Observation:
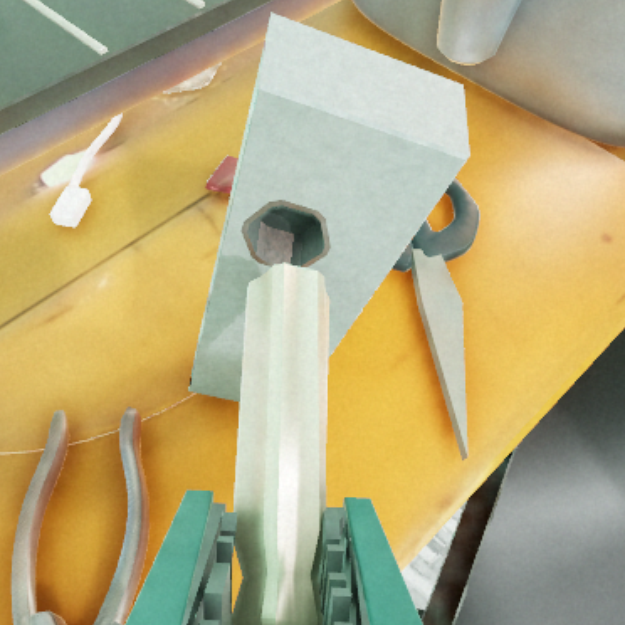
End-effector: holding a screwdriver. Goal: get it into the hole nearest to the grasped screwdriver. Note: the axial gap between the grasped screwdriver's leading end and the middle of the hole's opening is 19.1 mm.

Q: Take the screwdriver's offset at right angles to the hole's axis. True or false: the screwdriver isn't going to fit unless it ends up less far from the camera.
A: False

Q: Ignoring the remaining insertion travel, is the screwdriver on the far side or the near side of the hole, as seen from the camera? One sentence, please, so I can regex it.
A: It is on the near side.

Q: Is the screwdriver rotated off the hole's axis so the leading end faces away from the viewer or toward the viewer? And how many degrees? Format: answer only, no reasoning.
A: Away, 1°

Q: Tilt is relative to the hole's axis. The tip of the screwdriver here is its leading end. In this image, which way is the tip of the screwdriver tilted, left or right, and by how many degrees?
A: Left, 3 degrees

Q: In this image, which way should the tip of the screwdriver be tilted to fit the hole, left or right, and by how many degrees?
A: Right, 3 degrees

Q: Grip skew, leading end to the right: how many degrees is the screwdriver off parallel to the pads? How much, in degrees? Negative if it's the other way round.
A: -1

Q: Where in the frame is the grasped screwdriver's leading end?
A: (289, 281)

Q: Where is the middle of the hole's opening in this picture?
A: (286, 238)

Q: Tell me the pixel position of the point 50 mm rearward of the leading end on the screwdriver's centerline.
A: (282, 538)

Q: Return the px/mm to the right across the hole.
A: 4.5

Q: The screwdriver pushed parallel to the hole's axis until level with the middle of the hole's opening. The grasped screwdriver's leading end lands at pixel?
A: (296, 210)

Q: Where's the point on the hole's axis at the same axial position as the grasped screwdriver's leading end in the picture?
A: (278, 307)
